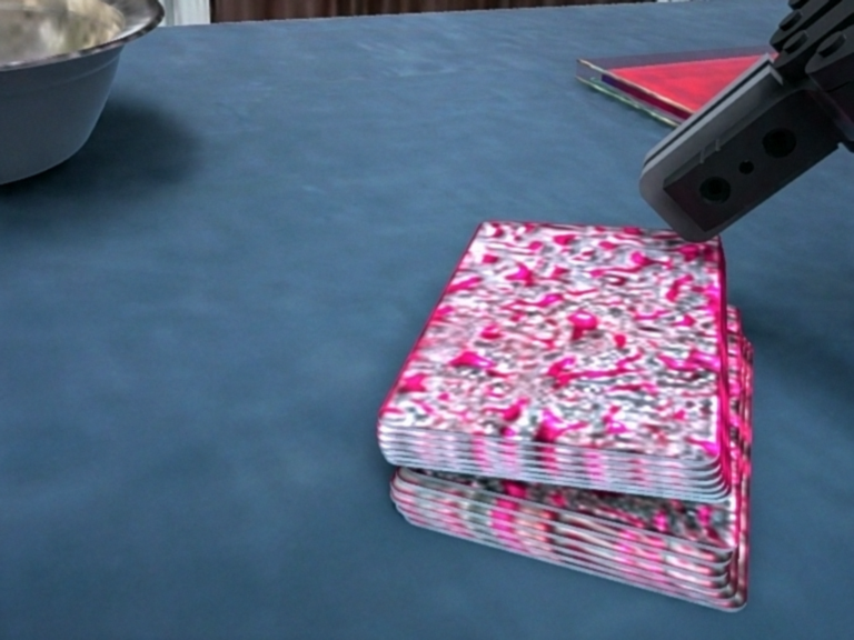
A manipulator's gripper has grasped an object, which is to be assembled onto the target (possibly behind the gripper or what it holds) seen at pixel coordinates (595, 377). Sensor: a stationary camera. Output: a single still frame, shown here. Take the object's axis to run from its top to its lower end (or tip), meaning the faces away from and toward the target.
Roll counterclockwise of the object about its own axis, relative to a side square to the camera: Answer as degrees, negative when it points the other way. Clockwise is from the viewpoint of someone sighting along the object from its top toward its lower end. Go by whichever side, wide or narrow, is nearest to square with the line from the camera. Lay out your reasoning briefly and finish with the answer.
Across its lower end, its midline runs from [438, 332] to [727, 356]
Square to the camera, that would run from [435, 340] to [726, 347]
So it's rolled about 6° clockwise
So: -6
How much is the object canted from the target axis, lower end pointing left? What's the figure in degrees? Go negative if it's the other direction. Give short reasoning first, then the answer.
Lower end at [577, 343]
10 mm back along its center line: [578, 301]
If it were straight, that would be at [584, 301]
The difference has a component of 6.5 px left
At about 5.05 px/mm, that's 6.5 / 5.05 = 1.3 mm
Its top leans asin(1.3 / 10) = 7° that way, so its lower end points right
So: -7
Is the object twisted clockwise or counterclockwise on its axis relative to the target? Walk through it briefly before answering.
Across its lower end, its midline runs from [438, 332] to [727, 356]
Matched to the target, that would run from [440, 329] to [727, 359]
So it's rolled about 2° counterclockwise
So: Counterclockwise
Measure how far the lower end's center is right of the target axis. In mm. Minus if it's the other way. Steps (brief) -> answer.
Lower end at [577, 343], target at [595, 377]
Gap along the axis ≈ 7.5 mm
Pushed straight on, it lands at [572, 373]
Its miss has a component of 23.7 px left
Scale that way ≈ 4.84 px/mm
Offset = 23.7 / 4.84 = 4.9 mm
So: -4.9
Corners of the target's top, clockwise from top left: [506, 260], [744, 306], [739, 566], [389, 476]
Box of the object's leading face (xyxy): [375, 243, 732, 505]
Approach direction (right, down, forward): [-0.06, 0.86, 0.51]
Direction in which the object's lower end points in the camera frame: [0.07, 0.86, 0.50]
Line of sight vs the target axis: 57 degrees
